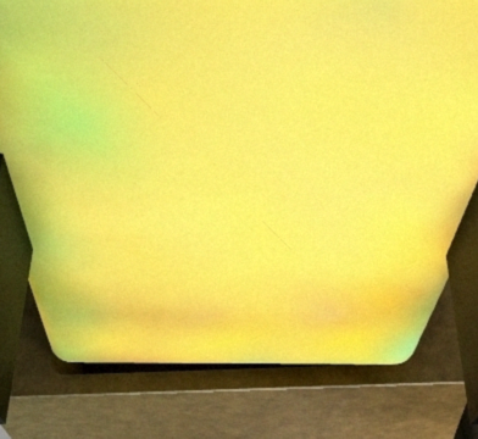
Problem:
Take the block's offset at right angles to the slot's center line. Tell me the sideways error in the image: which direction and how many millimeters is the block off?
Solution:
Right, 1.6 mm
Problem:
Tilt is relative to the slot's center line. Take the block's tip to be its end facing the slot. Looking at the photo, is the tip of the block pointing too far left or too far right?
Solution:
It's pointing too far left.
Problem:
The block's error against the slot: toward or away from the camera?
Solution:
Toward
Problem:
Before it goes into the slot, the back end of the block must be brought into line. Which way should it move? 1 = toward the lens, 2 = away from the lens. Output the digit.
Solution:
2
